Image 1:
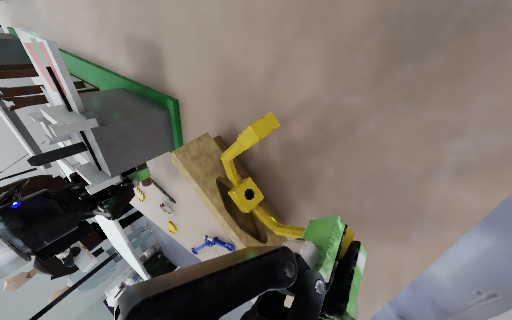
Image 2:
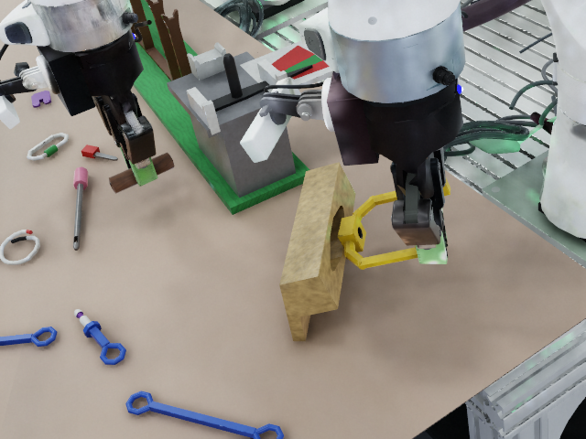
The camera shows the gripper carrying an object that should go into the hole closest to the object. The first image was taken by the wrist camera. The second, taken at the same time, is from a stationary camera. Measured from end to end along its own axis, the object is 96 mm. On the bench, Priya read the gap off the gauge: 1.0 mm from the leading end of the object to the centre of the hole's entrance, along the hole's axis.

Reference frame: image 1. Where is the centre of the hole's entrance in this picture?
(242, 210)
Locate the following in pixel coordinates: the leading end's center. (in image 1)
(243, 195)
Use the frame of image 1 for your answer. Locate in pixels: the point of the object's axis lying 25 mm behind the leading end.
(253, 193)
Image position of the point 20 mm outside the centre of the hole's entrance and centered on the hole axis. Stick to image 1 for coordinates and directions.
(250, 209)
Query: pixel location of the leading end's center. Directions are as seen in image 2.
(344, 236)
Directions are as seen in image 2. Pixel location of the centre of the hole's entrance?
(337, 237)
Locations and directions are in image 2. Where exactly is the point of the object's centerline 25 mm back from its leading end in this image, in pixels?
(369, 230)
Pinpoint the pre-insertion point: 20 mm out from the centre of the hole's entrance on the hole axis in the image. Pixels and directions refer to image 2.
(357, 232)
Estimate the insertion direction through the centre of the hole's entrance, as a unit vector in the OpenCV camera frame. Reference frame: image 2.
[-0.89, 0.23, 0.39]
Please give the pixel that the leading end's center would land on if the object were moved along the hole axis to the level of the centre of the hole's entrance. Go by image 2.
(343, 236)
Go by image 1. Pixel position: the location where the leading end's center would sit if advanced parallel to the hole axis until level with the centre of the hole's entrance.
(242, 195)
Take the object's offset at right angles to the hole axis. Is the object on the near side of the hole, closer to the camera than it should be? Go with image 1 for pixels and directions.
No
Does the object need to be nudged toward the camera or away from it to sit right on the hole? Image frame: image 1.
Toward it
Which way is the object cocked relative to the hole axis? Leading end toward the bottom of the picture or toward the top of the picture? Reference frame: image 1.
up
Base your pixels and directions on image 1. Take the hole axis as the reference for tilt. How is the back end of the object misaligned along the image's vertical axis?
Tilted down
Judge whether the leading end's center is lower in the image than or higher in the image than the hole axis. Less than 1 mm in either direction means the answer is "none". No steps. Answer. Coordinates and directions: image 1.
higher
